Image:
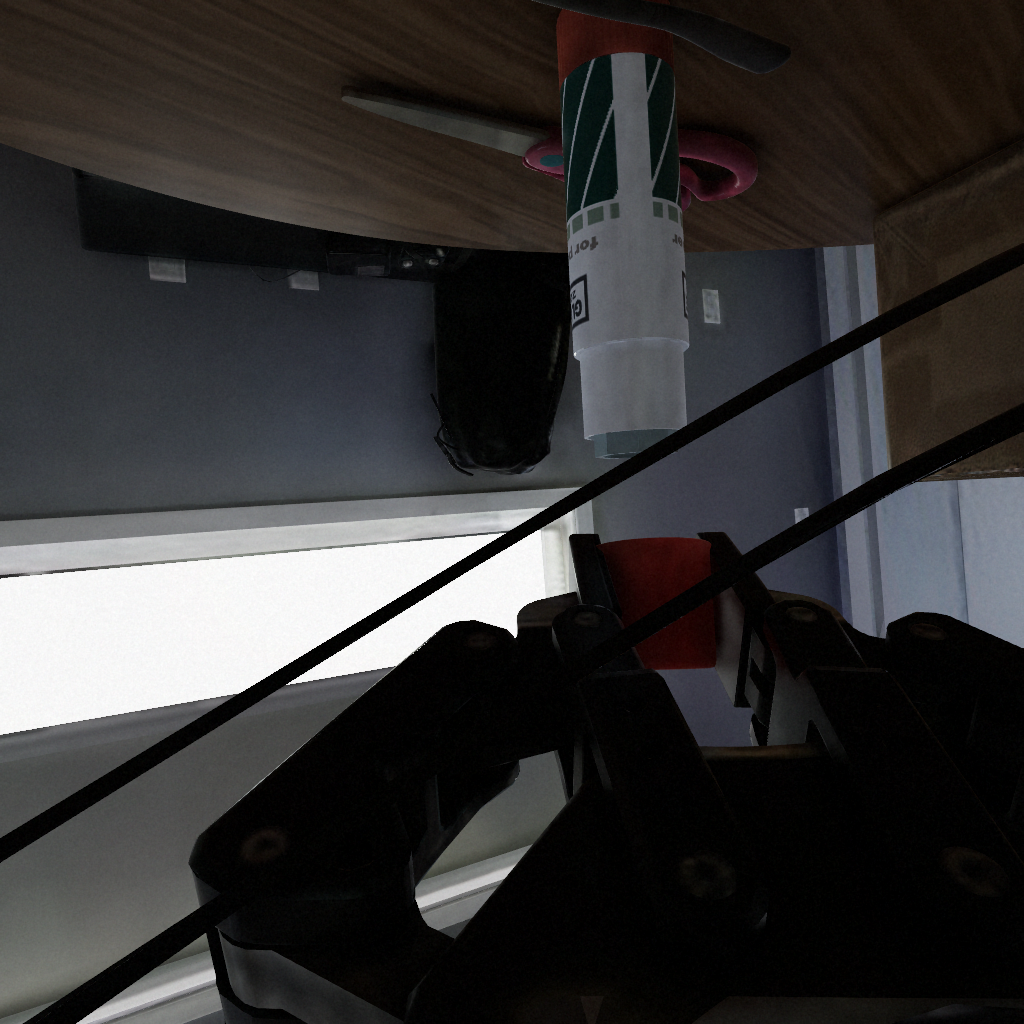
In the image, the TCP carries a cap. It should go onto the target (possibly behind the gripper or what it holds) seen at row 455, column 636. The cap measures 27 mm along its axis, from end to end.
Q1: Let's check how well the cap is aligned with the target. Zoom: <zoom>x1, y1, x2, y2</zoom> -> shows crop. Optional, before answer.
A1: <zoom>420, 420, 760, 760</zoom>
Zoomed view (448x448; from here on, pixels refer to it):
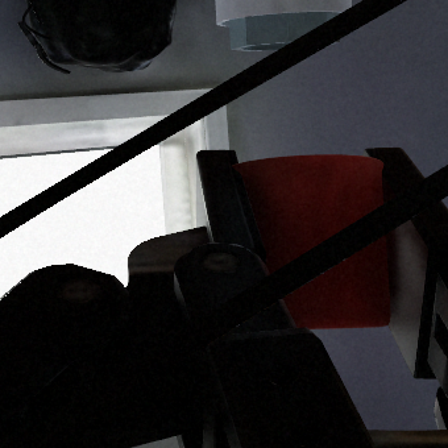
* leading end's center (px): (303, 167)
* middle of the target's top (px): (284, 46)
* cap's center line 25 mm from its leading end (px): (312, 318)
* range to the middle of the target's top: 17.3 cm
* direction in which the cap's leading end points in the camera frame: [-0.02, -0.98, 0.20]
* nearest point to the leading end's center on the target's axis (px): (291, 165)
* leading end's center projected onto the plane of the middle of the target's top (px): (296, 42)
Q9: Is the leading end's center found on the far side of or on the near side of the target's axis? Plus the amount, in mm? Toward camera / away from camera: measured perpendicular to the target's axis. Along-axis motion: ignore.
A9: Can't tell exactly from this view: probably between 12 mm to the near side and 2 mm to the far side. A closer look or another angle would help.
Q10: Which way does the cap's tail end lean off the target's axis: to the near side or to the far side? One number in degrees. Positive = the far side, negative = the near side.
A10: -11
